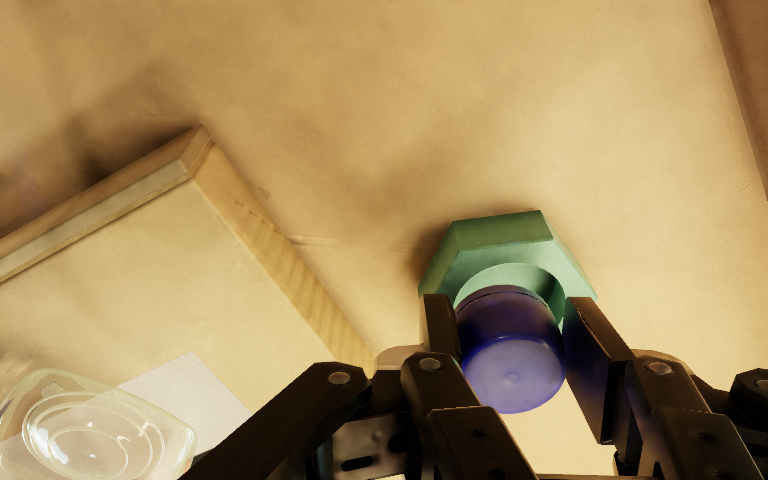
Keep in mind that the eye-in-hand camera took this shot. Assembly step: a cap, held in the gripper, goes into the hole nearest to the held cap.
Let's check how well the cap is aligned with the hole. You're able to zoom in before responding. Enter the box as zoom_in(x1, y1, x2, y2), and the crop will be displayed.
zoom_in(350, 180, 590, 420)
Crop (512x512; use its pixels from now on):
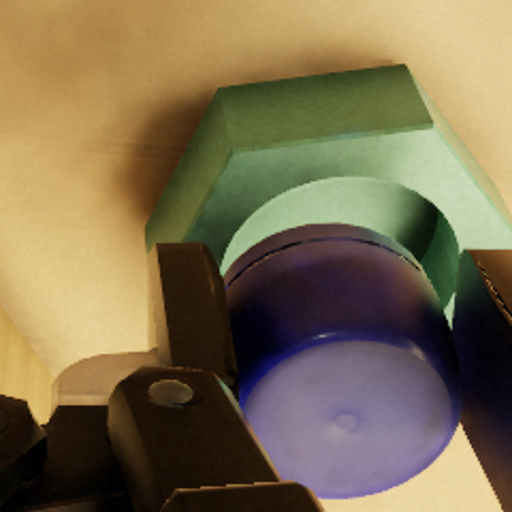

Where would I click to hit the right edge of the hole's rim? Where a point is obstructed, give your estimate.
(459, 245)

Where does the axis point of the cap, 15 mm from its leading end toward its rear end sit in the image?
(336, 384)

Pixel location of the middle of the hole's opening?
(339, 276)

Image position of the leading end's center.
(319, 309)

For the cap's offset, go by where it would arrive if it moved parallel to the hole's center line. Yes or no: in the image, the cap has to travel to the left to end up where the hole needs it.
No

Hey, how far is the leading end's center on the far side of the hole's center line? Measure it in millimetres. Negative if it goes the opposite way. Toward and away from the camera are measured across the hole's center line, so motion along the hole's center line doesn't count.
-6.1

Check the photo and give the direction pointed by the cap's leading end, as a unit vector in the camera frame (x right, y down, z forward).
[0.01, -0.51, 0.86]

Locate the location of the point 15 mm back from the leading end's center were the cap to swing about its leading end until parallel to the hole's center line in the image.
(339, 385)

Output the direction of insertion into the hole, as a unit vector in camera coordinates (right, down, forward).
[-0.01, -0.52, 0.86]

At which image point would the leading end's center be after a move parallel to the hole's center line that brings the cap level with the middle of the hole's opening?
(303, 251)

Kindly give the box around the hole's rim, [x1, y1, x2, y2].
[219, 176, 459, 368]

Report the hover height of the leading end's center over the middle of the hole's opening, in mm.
13.1

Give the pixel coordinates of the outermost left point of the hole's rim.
(222, 306)
